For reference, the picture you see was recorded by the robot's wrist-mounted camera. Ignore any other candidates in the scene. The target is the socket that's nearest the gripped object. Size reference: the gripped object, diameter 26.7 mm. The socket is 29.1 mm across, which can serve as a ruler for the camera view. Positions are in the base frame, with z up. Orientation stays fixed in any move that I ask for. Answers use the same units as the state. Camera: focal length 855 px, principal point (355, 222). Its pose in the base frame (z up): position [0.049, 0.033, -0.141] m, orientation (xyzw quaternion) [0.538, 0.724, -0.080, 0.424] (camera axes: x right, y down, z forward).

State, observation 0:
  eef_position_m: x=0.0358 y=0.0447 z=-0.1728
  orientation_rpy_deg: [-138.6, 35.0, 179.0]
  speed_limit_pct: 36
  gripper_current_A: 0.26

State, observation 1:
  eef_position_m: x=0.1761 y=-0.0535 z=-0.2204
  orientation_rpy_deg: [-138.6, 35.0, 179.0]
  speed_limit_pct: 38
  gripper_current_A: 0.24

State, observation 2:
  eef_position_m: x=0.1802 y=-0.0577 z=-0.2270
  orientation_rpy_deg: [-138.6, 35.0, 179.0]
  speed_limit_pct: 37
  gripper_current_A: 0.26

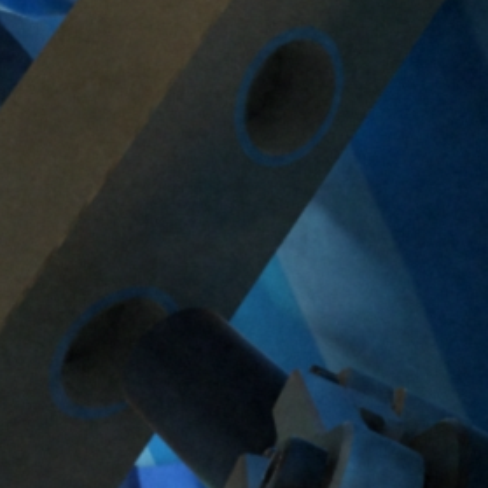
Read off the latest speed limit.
37%

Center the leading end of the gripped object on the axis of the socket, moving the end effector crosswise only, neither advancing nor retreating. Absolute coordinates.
x=0.1876 y=-0.0577 z=-0.2233

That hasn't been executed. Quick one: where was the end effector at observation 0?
x=0.0358 y=0.0447 z=-0.1728

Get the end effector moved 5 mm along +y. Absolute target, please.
x=0.1802 y=-0.0527 z=-0.2270
